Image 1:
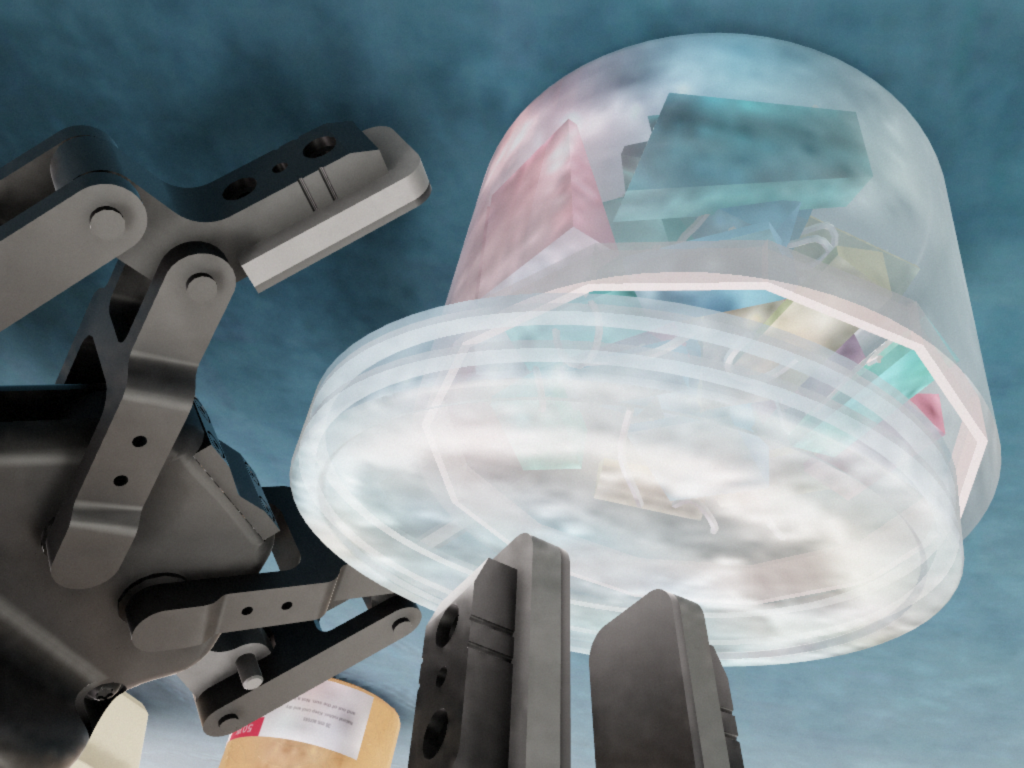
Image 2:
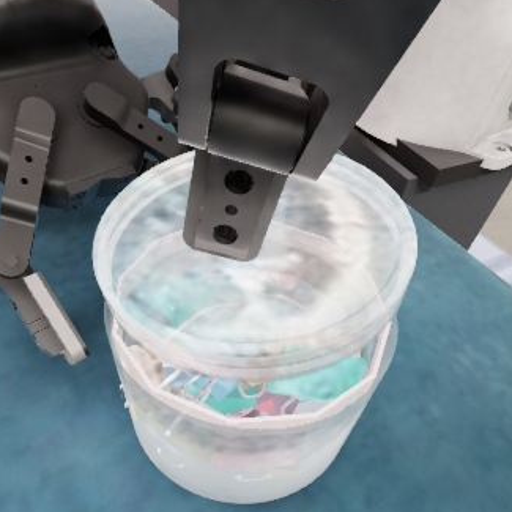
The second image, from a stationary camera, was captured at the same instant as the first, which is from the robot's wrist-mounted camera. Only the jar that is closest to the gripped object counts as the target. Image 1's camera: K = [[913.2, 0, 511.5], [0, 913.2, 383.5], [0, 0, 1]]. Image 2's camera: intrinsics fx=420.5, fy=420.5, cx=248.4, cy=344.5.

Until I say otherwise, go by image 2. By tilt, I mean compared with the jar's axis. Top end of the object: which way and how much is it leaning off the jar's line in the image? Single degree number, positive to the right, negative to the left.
-6°

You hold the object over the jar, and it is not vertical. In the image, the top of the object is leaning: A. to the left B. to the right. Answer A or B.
A

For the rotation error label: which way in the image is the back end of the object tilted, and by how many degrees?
Left, 6°

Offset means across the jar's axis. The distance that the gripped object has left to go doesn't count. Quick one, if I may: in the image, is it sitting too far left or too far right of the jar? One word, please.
left

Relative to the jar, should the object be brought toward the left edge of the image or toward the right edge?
It should be brought toward the right edge.

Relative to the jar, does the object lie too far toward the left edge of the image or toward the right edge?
It lies too far toward the left edge.

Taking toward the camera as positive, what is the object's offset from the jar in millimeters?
-13.3 mm

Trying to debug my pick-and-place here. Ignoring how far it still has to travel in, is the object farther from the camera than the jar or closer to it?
Farther

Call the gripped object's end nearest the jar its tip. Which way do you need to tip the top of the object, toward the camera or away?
away

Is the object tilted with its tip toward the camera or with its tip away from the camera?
It's tilted 3° with its tip away from the camera.
